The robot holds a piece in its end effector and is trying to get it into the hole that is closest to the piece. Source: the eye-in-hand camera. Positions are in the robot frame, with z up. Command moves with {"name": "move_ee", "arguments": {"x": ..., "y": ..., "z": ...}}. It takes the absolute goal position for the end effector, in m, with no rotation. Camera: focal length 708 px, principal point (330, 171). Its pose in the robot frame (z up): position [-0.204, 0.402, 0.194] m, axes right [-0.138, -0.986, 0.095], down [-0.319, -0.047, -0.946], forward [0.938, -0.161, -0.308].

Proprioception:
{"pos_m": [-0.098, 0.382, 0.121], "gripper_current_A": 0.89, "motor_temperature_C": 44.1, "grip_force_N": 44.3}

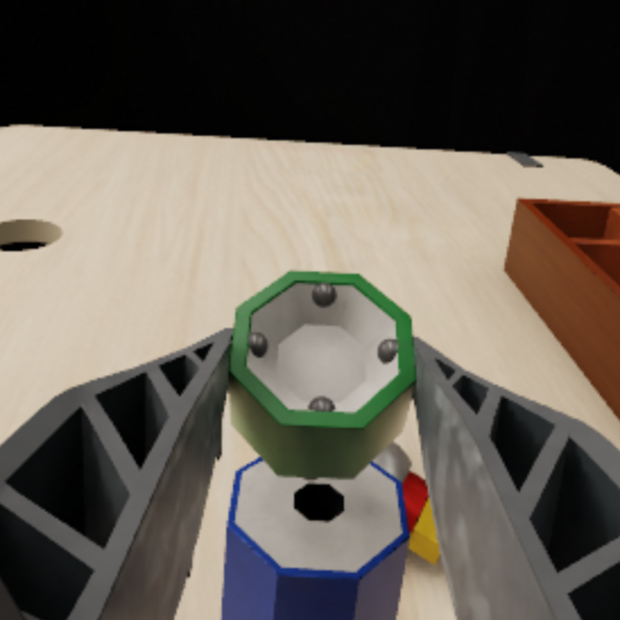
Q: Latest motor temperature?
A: 44.1 C
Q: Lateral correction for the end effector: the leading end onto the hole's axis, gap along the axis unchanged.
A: {"name": "move_ee", "arguments": {"x": -0.101, "y": 0.380, "z": 0.121}}
